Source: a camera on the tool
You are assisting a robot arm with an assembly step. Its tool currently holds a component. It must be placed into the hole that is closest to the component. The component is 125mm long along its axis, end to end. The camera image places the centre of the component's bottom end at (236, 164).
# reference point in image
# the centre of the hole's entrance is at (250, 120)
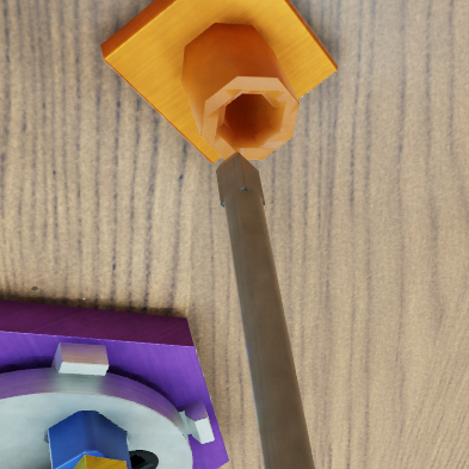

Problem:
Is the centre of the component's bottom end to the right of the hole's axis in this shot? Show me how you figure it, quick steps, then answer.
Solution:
Leading end at (236, 164), hole at (250, 120)
Gap along the axis ≈ 15.7 mm
Pushed straight in, it lands at (222, 129)
Its miss has a component of 29.2 px to the left
Scale that way ≈ 3.73 px/mm
Offset = 29.2 / 3.73 = 7.8 mm
Answer: No
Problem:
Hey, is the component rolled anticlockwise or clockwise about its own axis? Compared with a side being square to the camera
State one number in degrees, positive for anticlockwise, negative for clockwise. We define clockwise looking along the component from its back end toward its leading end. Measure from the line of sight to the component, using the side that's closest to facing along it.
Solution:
34
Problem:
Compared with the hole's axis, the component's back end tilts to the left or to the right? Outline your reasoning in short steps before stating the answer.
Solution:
Leading end at (236, 164)
50 mm back along its center line: (260, 306)
If it were straight, that would be at (288, 299)
The difference has a component of 27.8 px to the left
At about 4.56 px/mm, that's 27.8 / 4.56 = 6.1 mm
Its back end leans asin(6.1 / 50) = 7° that way, so its leading end points to the right
Answer: Left
